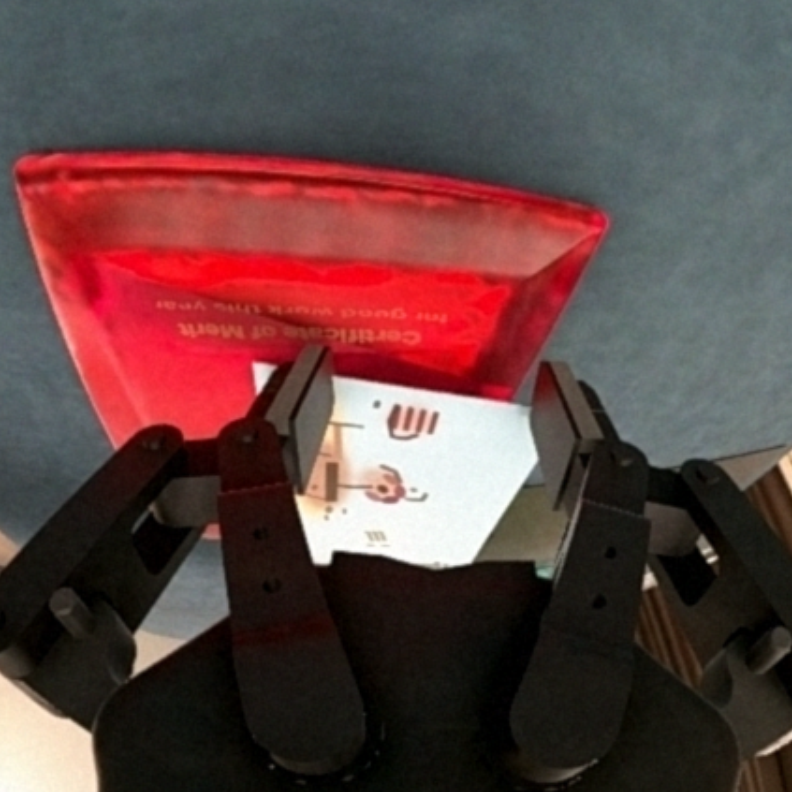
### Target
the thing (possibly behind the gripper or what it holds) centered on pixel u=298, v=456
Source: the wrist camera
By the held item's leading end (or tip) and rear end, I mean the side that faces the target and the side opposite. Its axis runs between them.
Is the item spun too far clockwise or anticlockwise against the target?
anticlockwise
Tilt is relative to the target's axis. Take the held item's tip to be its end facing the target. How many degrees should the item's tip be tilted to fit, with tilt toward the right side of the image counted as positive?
-12°
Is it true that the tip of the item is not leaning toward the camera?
Yes
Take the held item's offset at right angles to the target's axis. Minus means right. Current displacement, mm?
-34.5 mm
